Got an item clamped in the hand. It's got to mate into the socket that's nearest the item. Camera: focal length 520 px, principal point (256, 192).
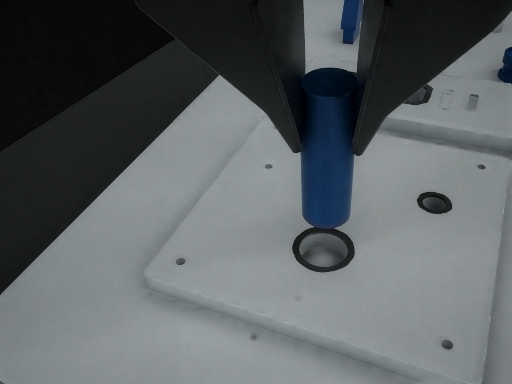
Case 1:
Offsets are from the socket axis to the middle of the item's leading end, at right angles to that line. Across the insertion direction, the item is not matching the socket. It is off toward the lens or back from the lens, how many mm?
Back from the lens, 1 mm.

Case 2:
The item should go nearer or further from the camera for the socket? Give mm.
Nearer, 1 mm.

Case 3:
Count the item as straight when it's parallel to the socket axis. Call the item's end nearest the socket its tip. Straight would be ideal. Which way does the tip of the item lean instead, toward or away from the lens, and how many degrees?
Away from the lens, 3°

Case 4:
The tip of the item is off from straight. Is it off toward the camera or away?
away

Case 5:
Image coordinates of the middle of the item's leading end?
(326, 212)

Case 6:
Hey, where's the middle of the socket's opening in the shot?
(323, 248)

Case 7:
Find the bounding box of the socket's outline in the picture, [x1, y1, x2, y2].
[299, 231, 347, 267]

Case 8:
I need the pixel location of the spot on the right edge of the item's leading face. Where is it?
(350, 213)

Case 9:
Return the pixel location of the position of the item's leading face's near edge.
(325, 230)

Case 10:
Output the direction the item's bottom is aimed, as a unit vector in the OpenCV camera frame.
[0.08, 0.73, 0.68]

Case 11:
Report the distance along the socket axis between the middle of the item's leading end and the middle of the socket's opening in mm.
17 mm

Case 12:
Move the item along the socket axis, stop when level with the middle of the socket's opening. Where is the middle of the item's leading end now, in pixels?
(324, 246)

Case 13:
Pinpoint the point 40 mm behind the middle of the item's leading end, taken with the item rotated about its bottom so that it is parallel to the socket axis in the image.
(330, 108)

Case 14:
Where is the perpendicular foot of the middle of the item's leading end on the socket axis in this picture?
(324, 214)
